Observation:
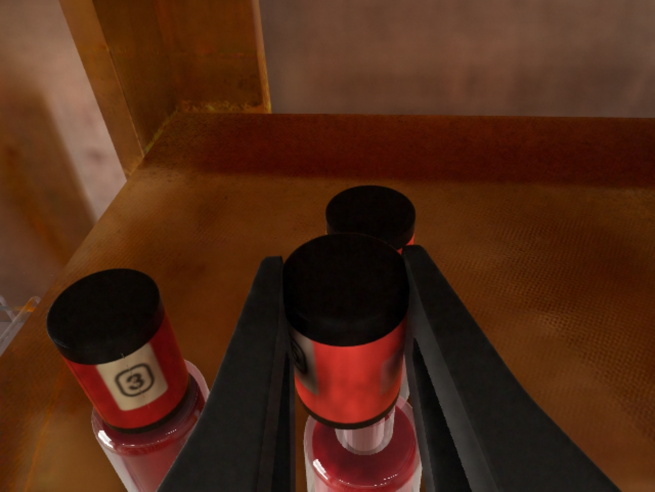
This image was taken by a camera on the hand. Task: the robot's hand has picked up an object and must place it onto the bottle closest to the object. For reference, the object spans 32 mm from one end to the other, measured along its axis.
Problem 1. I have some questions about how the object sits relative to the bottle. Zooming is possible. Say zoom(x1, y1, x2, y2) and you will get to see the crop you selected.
zoom(210, 210, 460, 460)
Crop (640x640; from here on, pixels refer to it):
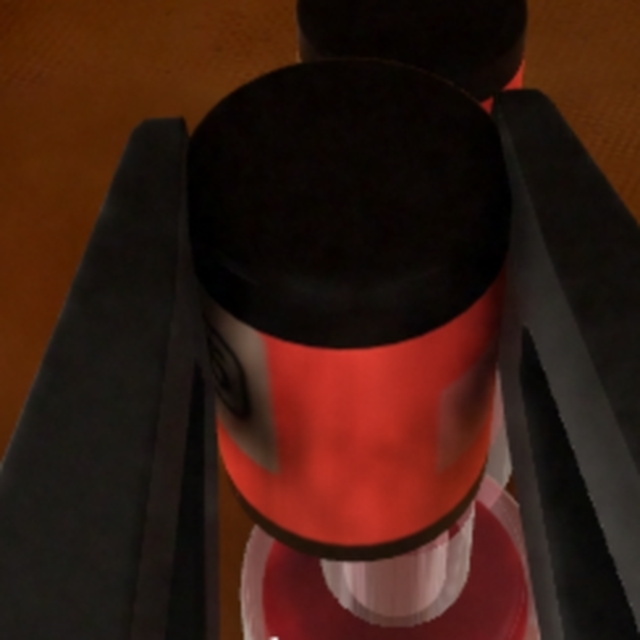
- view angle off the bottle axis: 32.2 deg
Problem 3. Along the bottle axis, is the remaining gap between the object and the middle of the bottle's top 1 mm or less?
no
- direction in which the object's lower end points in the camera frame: [0.05, 0.74, 0.67]
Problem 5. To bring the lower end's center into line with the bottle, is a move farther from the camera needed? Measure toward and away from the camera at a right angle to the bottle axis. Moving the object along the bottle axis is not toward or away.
no
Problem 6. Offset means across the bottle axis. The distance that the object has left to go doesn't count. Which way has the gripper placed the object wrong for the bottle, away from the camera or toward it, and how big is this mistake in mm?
Away from the camera, 1.4 mm.
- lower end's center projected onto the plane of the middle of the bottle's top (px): (354, 467)
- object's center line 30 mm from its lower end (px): (345, 178)
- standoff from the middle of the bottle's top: 4.3 mm
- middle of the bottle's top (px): (396, 483)
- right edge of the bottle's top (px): (476, 484)
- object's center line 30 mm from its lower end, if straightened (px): (349, 173)
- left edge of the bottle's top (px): (316, 482)
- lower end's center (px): (354, 437)
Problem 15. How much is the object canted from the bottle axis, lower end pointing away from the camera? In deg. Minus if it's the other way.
+1.0
